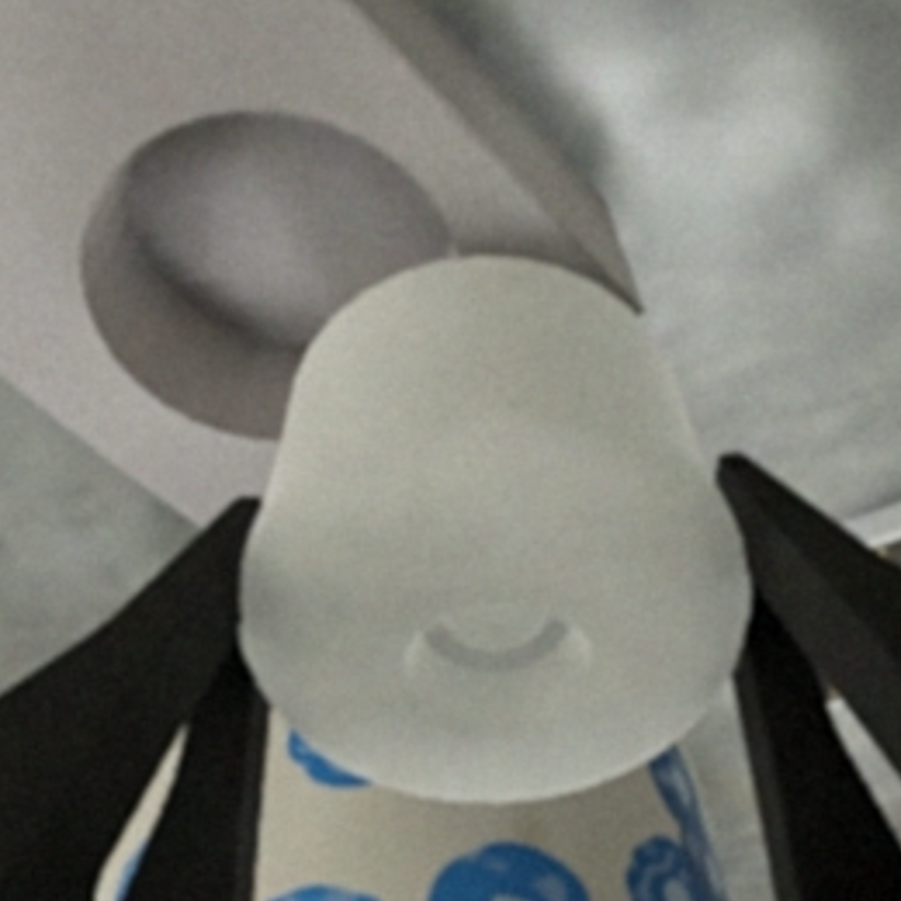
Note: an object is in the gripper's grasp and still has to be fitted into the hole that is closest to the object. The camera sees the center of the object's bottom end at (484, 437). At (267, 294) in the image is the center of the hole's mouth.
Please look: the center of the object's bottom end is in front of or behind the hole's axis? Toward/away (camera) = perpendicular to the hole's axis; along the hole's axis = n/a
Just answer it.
behind
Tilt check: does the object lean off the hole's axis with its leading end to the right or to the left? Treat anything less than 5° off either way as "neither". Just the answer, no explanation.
neither
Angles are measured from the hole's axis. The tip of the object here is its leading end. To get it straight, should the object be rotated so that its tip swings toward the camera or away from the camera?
Toward the camera
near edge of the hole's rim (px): (269, 110)
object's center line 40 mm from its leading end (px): (495, 626)
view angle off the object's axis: 33°
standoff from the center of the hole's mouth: 0.0152 m
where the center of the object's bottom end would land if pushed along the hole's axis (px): (479, 374)
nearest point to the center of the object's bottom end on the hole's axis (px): (252, 353)
